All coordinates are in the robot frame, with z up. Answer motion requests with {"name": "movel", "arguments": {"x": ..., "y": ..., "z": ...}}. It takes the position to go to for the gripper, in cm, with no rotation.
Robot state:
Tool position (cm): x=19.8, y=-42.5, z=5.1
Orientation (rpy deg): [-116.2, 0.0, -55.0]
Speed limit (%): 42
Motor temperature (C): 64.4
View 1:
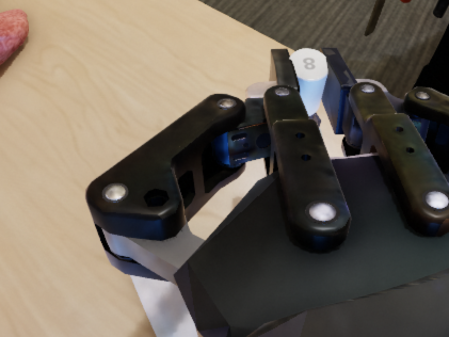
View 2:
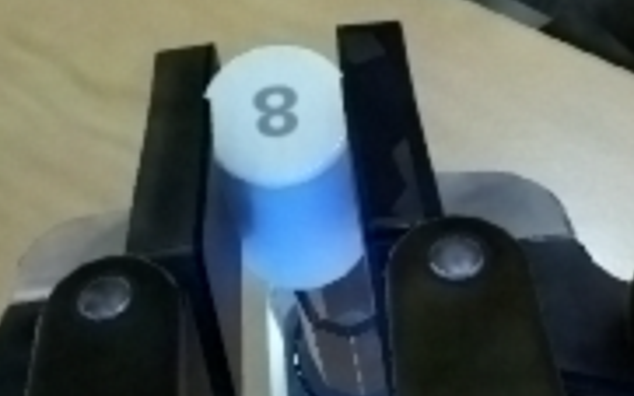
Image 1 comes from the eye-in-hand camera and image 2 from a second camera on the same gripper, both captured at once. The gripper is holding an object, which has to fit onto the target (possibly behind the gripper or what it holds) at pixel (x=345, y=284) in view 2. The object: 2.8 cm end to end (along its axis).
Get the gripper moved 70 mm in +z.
{"name": "movel", "arguments": {"x": 19.8, "y": -42.5, "z": 12.1}}
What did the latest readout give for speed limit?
42%
